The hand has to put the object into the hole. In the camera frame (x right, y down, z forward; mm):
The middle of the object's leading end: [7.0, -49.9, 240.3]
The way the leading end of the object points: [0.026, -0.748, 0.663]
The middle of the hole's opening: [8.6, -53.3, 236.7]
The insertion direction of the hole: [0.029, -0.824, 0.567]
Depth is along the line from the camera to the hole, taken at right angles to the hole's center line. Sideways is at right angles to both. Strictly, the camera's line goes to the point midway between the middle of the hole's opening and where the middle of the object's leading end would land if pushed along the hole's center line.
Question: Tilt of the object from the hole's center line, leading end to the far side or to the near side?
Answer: Far side

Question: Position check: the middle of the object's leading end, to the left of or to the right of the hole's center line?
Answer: Left

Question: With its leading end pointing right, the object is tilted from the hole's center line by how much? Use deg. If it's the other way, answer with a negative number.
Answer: 0

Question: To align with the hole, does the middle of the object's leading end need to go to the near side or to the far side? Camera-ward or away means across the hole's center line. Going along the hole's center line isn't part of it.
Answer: Near side
